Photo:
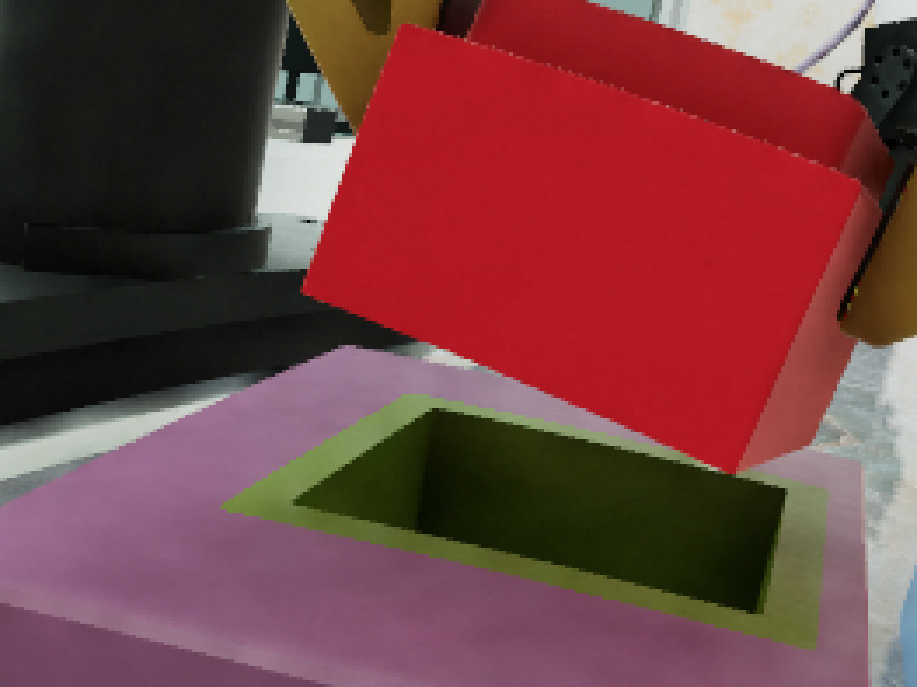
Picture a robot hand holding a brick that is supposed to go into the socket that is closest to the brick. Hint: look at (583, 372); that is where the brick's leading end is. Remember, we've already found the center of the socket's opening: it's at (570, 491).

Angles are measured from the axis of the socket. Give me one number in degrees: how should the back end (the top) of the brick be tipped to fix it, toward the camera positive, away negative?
+4°
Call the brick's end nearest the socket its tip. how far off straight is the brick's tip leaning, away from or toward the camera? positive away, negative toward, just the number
-4°
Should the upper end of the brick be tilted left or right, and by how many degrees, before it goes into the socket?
Left, 10 degrees
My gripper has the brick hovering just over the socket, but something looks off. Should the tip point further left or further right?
Further right.
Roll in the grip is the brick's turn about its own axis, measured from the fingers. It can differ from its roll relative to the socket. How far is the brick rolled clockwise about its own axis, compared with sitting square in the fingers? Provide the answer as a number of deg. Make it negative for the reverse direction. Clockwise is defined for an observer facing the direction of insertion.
6
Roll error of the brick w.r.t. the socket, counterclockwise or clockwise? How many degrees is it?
9 deg clockwise
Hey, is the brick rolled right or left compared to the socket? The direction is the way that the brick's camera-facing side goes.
Left
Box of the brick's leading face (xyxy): [297, 292, 811, 476]
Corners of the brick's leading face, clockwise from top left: (297, 292), (483, 305), (811, 446), (732, 476)
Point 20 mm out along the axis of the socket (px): (622, 233)
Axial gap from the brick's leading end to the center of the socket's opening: 9.3 mm
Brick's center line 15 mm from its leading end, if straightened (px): (624, 174)
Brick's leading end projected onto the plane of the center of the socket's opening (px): (560, 490)
